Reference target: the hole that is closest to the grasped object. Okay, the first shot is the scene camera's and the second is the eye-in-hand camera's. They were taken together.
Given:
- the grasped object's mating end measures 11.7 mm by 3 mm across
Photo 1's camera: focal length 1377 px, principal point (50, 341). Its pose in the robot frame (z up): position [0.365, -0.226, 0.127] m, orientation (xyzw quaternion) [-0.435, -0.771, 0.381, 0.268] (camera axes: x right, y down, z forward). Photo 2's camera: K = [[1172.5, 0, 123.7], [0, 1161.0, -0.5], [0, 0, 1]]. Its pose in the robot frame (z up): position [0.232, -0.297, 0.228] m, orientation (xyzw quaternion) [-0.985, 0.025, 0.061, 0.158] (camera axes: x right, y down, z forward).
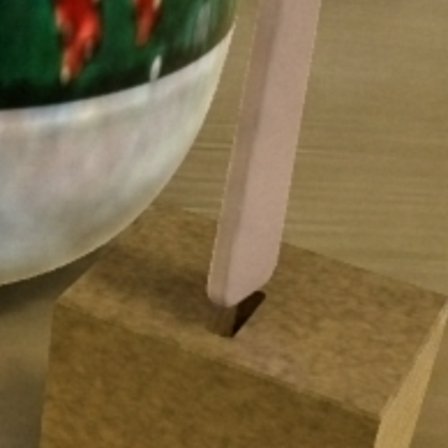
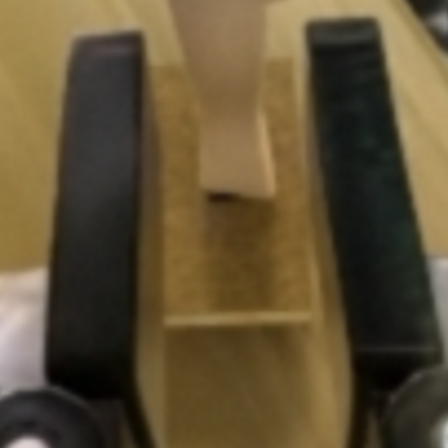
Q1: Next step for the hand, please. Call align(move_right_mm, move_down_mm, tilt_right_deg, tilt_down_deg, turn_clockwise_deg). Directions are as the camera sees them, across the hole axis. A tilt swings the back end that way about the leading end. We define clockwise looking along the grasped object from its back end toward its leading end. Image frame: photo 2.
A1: align(0.0, -0.1, -1, 0, -12)
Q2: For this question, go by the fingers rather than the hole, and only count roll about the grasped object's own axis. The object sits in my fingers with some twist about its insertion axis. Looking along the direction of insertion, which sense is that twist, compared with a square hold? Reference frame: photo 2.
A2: Clockwise
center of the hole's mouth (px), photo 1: (236, 311)
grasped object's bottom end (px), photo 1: (239, 293)
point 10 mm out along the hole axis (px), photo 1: (250, 241)
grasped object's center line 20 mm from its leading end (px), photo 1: (265, 145)
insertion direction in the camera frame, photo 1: [-0.08, 0.82, 0.57]
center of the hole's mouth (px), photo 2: (238, 188)
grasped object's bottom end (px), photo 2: (238, 186)
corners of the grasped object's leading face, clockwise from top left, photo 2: (206, 171), (273, 182), (270, 200), (203, 190)
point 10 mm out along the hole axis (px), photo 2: (236, 178)
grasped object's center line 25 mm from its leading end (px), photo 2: (235, 159)
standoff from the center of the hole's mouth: 3 mm
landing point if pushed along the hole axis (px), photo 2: (239, 188)
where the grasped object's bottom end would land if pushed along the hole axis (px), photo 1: (235, 311)
